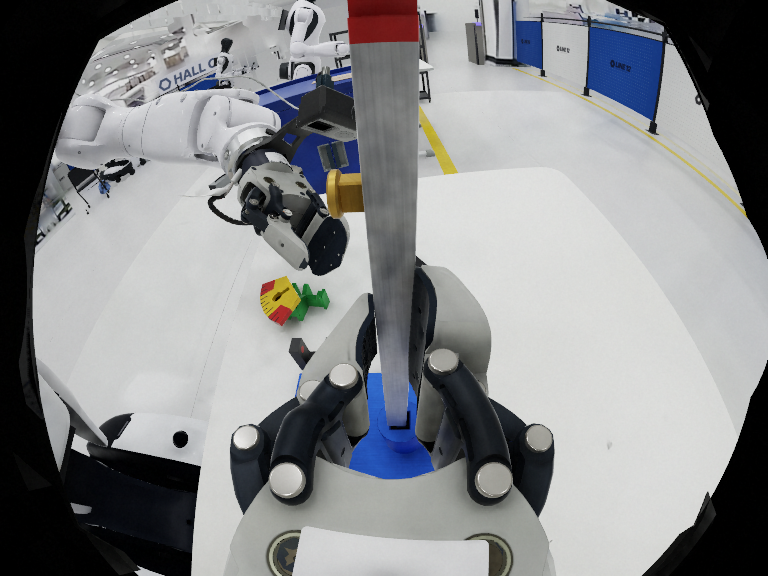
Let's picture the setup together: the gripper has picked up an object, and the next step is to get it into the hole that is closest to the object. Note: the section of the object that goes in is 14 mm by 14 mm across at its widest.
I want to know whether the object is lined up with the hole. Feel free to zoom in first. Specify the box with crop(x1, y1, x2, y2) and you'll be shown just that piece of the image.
crop(340, 380, 440, 480)
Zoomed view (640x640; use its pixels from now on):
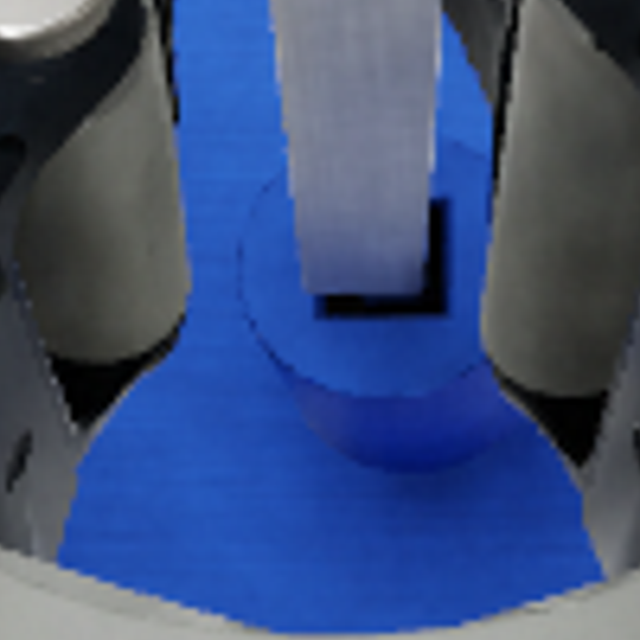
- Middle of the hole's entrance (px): (384, 258)
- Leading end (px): (362, 239)
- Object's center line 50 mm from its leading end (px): (359, 81)
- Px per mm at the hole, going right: 8.3
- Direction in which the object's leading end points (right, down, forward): [0.04, 0.66, 0.75]
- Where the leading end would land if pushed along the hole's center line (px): (369, 259)
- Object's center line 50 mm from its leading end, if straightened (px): (303, 68)
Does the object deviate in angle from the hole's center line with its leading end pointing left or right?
Left
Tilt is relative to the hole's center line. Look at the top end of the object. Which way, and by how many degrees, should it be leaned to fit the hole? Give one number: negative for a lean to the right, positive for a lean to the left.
+5.4°
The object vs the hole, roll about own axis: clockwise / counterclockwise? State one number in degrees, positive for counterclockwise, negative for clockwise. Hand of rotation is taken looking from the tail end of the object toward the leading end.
2.0
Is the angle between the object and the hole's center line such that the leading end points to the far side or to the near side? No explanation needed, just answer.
Far side
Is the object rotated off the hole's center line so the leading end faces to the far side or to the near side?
Far side
